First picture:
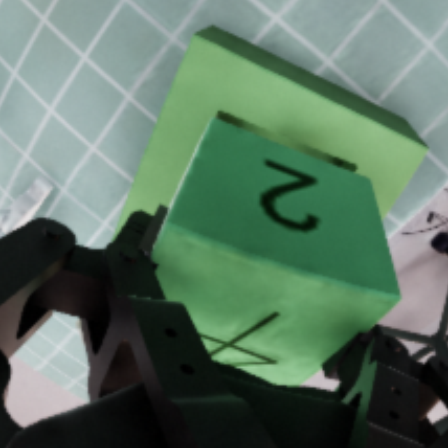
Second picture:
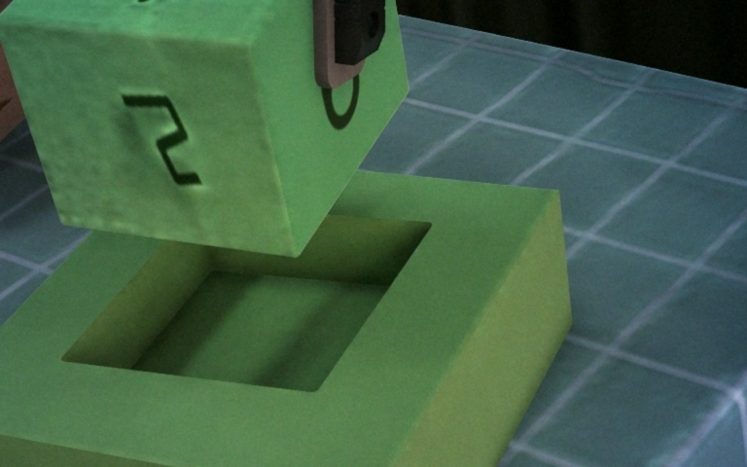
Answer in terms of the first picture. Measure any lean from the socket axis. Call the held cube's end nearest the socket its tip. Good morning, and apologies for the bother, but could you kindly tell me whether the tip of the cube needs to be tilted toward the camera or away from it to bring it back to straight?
Away
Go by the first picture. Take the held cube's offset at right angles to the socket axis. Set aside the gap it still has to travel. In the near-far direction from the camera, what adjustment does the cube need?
Move it farther from the camera.
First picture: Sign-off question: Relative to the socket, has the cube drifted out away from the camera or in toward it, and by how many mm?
In toward the camera, 13.5 mm
